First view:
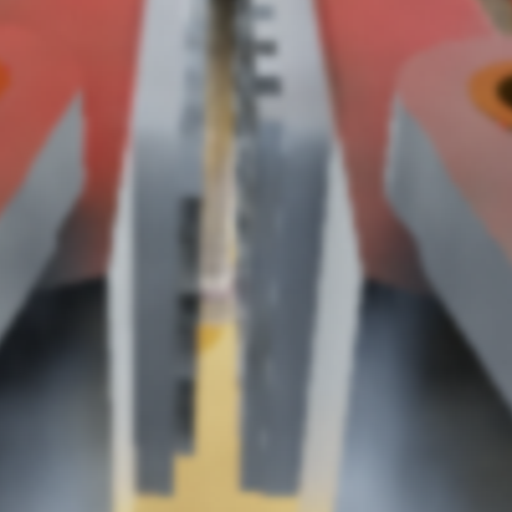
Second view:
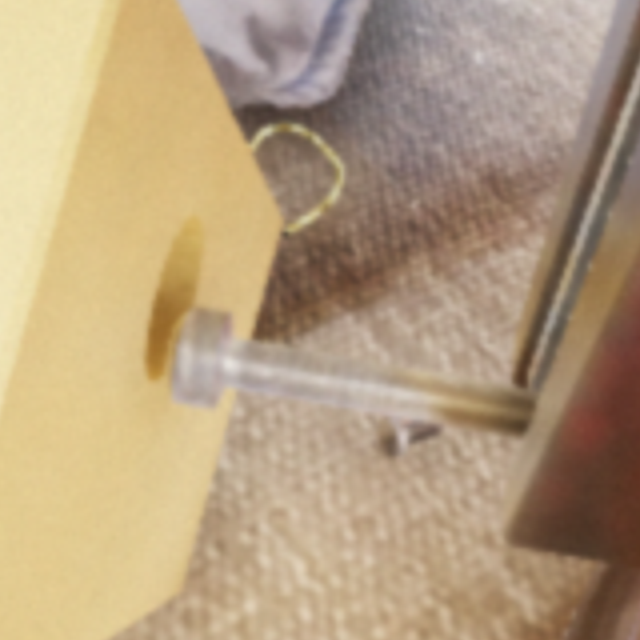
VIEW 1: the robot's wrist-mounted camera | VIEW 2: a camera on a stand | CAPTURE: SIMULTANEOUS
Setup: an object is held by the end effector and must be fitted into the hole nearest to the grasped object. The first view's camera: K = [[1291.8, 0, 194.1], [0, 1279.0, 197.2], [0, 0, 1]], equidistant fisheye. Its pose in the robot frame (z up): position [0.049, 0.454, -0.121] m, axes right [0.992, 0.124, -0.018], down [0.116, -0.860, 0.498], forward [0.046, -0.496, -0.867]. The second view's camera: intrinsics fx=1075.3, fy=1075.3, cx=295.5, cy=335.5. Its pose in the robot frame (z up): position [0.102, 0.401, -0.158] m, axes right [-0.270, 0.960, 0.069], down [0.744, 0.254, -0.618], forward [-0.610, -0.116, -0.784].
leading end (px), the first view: (210, 312)
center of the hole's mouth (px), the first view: (158, 320)
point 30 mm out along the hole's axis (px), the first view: (198, 30)
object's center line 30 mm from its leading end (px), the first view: (220, 18)
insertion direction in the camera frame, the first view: [-0.12, 0.86, 0.50]
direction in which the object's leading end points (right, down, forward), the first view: [-0.02, 0.86, 0.50]
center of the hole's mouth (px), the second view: (175, 298)
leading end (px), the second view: (172, 352)
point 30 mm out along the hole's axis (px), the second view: (572, 403)
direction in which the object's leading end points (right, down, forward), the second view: [-0.98, -0.17, 0.06]
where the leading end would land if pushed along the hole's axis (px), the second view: (153, 347)
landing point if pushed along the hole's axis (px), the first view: (208, 325)
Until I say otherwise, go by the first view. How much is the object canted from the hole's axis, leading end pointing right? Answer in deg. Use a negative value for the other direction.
6
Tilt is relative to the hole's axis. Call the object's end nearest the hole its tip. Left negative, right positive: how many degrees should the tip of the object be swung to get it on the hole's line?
-6°
